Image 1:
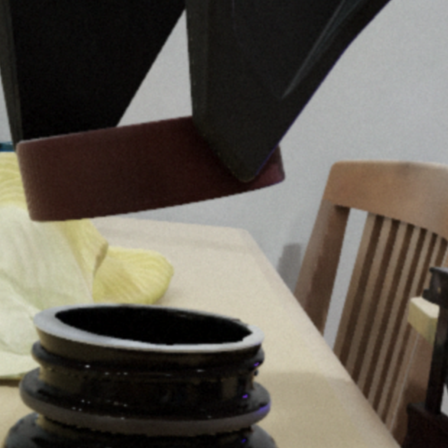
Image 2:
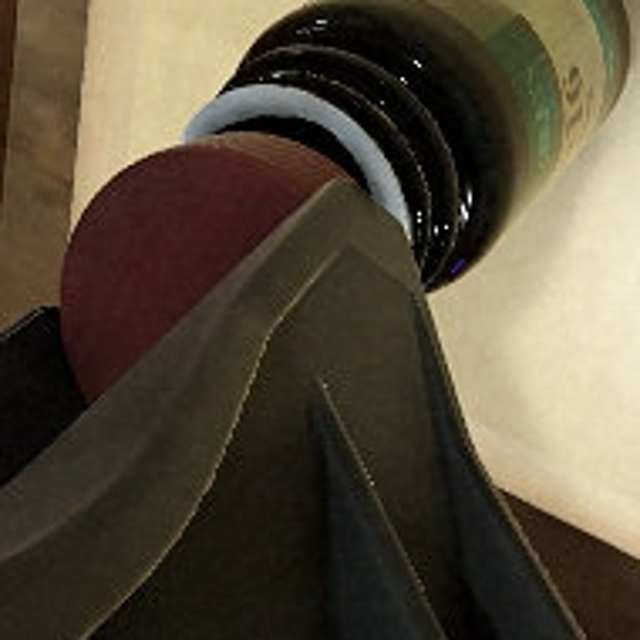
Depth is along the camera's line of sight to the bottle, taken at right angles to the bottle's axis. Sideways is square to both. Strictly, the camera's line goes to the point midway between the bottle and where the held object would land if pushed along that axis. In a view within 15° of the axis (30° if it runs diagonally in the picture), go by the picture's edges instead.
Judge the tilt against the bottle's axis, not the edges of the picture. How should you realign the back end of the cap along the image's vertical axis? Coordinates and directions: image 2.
Tilt it down

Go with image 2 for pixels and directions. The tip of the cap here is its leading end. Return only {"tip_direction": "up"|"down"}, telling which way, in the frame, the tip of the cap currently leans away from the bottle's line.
{"tip_direction": "down"}

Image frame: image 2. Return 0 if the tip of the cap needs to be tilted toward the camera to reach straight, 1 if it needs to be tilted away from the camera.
0

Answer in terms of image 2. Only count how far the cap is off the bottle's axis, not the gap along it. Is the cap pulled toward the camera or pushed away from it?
pulled

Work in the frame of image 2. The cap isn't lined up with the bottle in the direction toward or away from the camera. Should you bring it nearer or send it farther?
Farther

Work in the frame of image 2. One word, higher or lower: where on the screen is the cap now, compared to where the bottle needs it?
lower
